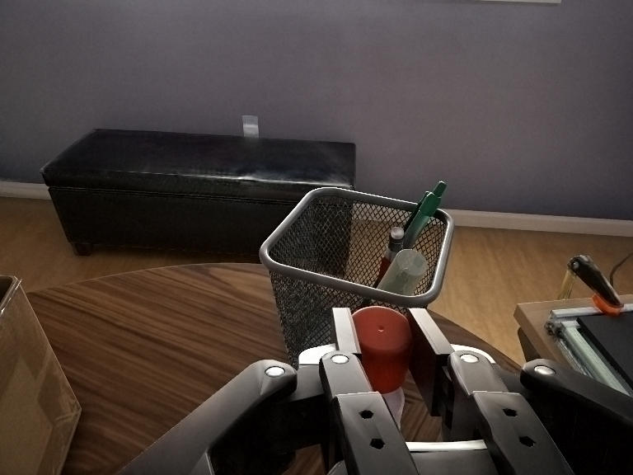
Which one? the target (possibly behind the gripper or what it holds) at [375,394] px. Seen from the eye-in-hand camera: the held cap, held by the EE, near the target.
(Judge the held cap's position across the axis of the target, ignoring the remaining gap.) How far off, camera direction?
3.3 mm too far from the camera.
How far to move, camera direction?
3.3 mm toward the camera.
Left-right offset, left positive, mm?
2.7 mm
